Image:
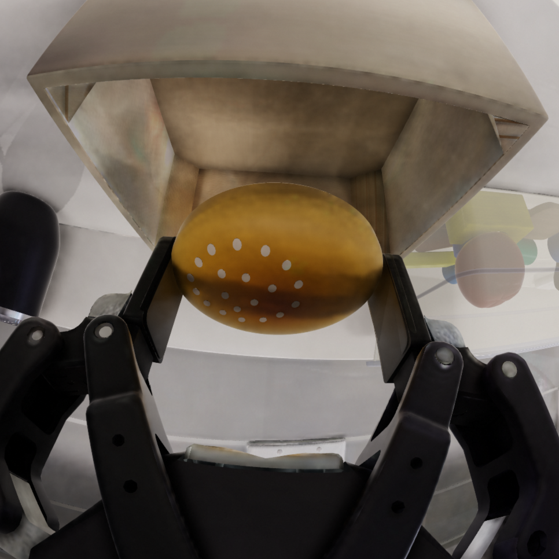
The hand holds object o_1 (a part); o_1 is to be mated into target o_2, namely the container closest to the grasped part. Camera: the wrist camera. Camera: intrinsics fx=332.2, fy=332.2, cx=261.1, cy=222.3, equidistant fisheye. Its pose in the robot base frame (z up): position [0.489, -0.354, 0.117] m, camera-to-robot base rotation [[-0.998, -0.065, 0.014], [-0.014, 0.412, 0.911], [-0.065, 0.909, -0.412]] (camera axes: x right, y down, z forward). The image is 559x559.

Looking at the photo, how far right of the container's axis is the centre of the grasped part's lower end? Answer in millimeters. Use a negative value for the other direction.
-1
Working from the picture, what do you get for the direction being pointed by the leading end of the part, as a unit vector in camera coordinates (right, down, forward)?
[0.07, -0.69, 0.72]
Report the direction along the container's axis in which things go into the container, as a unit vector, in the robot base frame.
[0.00, 0.00, -1.00]
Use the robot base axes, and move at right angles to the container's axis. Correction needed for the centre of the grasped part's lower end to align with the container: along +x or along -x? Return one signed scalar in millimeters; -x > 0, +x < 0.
1
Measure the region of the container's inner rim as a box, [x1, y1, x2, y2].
[42, 88, 531, 269]
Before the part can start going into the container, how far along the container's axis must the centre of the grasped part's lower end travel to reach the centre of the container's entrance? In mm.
19 mm
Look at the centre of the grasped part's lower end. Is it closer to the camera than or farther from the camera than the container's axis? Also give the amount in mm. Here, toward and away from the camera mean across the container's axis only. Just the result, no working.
closer, 2 mm
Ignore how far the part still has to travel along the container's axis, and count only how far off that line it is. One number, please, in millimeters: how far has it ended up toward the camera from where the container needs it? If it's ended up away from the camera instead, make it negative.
+2 mm
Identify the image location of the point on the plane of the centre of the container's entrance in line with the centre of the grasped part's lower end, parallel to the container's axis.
(279, 211)
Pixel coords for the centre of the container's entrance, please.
(280, 213)
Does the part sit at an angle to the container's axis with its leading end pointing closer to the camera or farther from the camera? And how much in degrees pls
farther, 22 deg
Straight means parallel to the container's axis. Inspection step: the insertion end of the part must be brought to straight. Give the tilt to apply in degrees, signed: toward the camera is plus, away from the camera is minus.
22°
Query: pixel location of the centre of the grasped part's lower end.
(276, 261)
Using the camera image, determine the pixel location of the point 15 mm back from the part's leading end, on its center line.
(274, 298)
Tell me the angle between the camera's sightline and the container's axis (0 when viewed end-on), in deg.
64 deg
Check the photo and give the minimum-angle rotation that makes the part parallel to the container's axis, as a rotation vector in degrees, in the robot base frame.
[-22, -1, 0]
